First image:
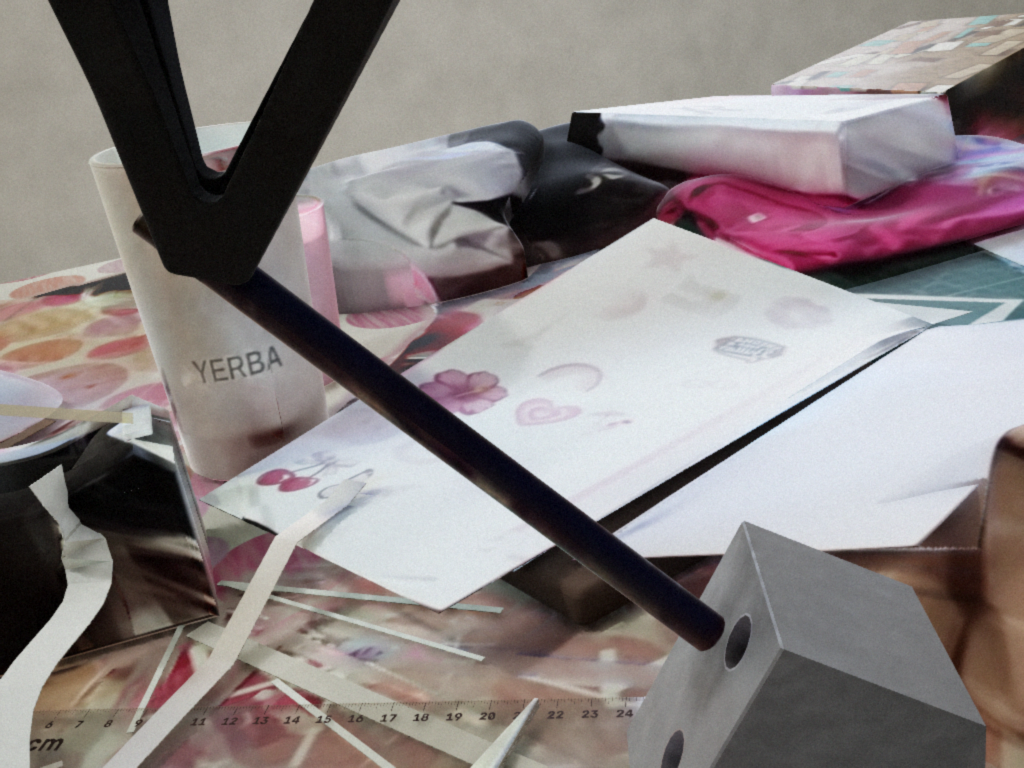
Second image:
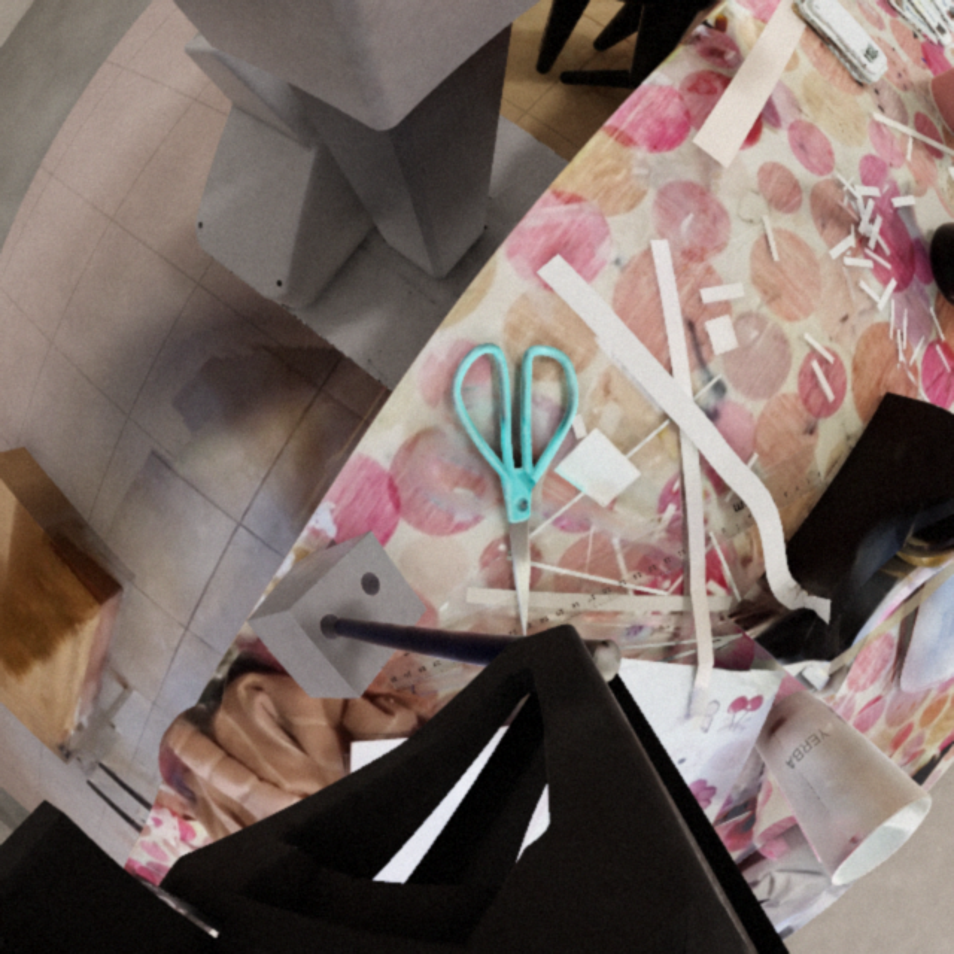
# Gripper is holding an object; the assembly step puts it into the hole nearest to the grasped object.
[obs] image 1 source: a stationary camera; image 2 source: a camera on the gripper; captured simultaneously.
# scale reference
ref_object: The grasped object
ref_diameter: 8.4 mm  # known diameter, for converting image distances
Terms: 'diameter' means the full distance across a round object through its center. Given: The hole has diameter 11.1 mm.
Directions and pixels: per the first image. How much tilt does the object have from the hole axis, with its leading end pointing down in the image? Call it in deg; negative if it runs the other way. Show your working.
Leading end at (712, 634)
50 mm back along its center line: (520, 491)
If it were straight, that would be at (481, 547)
The difference has a component of 64.6 px up in the image
At about 5.19 px/mm, that's 64.6 / 5.19 = 12.4 mm
Its tail end leans asin(12.4 / 50) = 14° that way, so its leading end points down in the image
=> 14

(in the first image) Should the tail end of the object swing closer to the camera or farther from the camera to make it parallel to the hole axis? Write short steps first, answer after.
If it were straight, the object would be seen about 71° from end-on
It's seen about 62° from end-on
Its tail end leans 71 - 62 = 9° closer to the camera, so its leading end points farther from the camera
=> farther

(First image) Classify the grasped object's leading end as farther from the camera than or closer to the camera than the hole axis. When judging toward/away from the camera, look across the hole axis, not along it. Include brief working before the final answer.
The first image: leading end at (712, 634), hole at (737, 642)
The second image: leading end at (342, 627), hole at (331, 626)
Let g be the gap along the axis, d the offset away from the first image's camera, and s the offset downward in the first image
s ≈ 0.5 mm
In the first image it looks 5.2 mm out along the axis: 0.94 g + 0.35 d = 5.2
In the second image it looks 1.1 mm across the axis (down is positive): 0.51 d - 0.86 s = 1.1
Solving: g = 4.4 mm, d = 3.0 mm
=> farther
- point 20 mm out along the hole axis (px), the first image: (646, 607)
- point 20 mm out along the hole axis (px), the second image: (358, 621)
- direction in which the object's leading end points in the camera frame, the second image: [-0.59, 0.21, 0.78]
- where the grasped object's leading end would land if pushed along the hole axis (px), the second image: (337, 628)
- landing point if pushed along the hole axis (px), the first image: (732, 642)

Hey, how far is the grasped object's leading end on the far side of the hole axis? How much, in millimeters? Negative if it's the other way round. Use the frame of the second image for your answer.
2.8

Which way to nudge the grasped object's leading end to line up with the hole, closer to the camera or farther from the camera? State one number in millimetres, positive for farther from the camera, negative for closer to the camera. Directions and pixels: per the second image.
-2.8

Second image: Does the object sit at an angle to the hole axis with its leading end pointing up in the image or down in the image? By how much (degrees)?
up, 8°
